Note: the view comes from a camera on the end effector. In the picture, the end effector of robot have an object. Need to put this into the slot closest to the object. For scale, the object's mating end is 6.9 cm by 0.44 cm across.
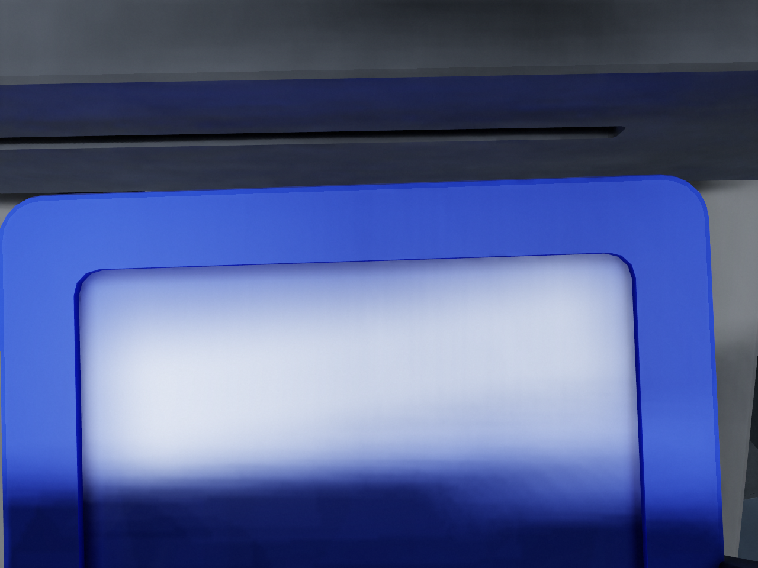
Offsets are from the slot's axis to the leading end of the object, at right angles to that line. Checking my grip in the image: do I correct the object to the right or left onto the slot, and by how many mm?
Left, 6.1 mm

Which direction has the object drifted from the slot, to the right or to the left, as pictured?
It has drifted to the right.

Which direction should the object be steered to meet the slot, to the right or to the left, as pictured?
It should be steered to the left.

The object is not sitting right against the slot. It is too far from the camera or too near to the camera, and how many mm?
Too near to the camera, by 6.8 mm.

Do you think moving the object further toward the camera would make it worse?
Yes

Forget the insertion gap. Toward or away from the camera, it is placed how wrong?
Too much toward the camera

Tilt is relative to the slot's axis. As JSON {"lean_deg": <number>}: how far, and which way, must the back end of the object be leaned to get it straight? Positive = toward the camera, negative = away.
{"lean_deg": 2}

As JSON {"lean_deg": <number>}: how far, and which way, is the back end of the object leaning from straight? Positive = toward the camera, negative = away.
{"lean_deg": -2}

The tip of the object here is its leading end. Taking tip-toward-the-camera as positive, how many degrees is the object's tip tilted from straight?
2 degrees
